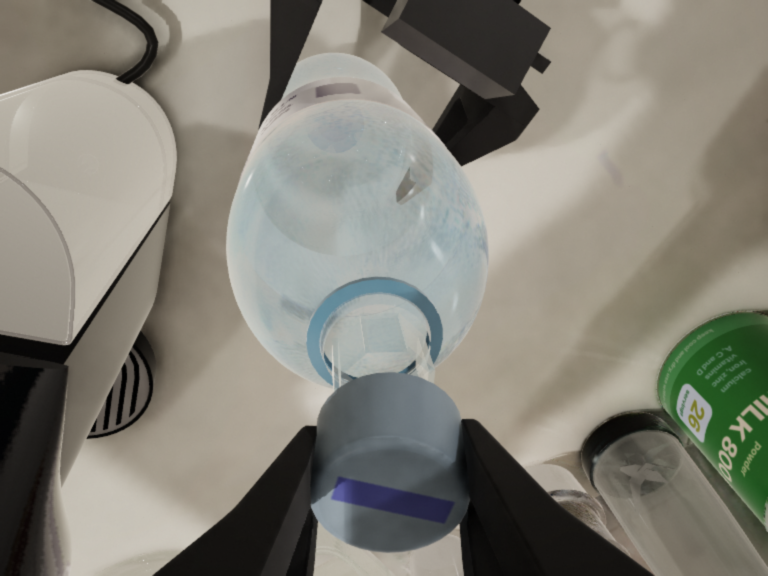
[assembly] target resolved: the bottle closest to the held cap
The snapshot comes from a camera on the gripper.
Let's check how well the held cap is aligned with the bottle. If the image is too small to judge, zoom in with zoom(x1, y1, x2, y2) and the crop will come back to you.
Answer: zoom(260, 300, 500, 540)
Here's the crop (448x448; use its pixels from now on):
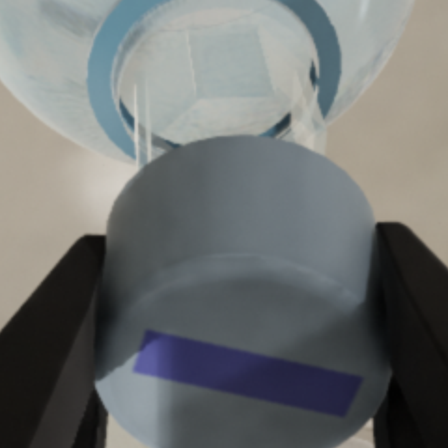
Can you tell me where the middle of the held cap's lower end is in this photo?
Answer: (241, 245)
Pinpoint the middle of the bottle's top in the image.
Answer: (232, 165)
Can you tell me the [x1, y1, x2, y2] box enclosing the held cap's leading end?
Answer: [105, 135, 377, 342]
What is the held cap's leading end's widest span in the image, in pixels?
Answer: 272
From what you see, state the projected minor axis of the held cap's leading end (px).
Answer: 207
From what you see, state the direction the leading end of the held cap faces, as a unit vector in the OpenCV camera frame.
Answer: [0.01, -0.47, 0.88]
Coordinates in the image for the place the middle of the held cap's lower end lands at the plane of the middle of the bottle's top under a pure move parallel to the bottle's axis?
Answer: (229, 180)
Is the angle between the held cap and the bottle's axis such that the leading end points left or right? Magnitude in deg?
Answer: 7.0° right
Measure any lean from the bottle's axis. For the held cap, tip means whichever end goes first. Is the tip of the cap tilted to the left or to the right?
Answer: The tip is tilted to the right.
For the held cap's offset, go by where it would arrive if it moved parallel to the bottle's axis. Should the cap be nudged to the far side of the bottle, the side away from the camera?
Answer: No
